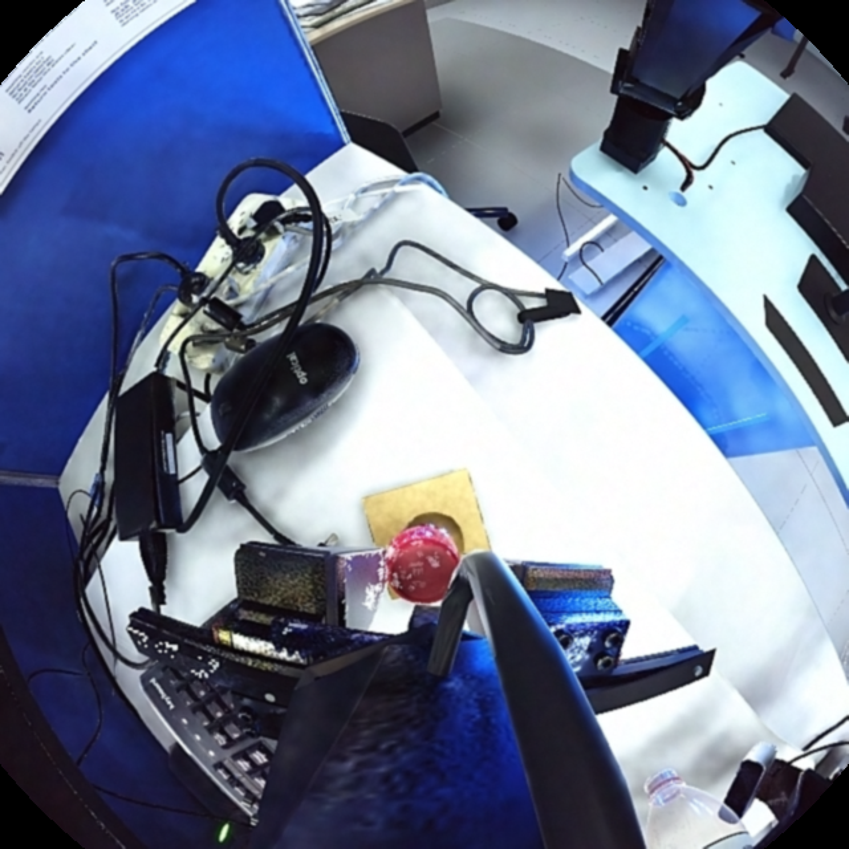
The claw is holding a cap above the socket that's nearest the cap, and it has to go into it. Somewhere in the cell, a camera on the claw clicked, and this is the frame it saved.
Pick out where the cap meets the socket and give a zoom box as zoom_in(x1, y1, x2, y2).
zoom_in(350, 460, 490, 600)
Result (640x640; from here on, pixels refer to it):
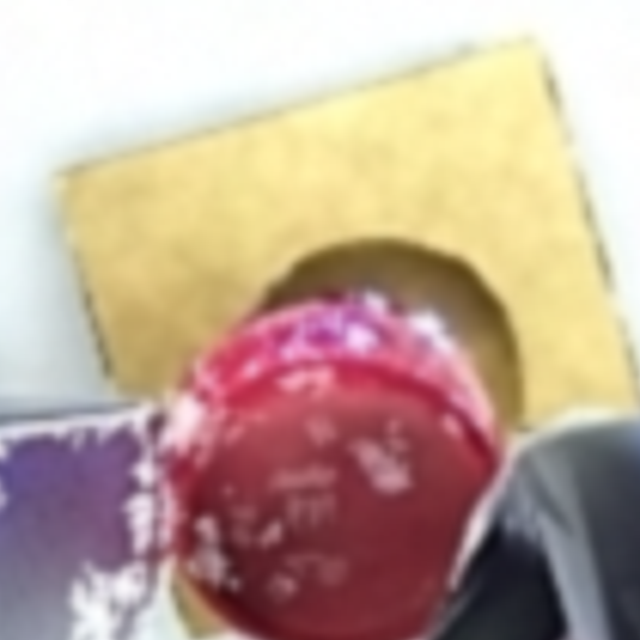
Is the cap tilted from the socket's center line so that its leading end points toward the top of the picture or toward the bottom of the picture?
up
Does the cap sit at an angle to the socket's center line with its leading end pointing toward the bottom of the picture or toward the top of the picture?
up
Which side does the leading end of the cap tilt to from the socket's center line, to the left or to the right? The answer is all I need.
left
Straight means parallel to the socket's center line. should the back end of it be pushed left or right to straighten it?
left
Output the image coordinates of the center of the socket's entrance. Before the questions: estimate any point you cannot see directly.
[376, 383]
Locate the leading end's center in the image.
[331, 437]
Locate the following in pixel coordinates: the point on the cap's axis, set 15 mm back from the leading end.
[330, 498]
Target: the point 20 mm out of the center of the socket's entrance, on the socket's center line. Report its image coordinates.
[352, 414]
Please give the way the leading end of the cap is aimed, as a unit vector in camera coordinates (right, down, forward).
[0.00, -0.04, 1.00]
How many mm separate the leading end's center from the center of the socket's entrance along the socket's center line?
Can't tell exactly from nearly end-on: probably 23 to 45 mm. A side view would settle it.
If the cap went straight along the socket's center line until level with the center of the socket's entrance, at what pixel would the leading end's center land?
[372, 385]
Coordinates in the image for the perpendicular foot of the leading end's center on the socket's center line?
[336, 435]
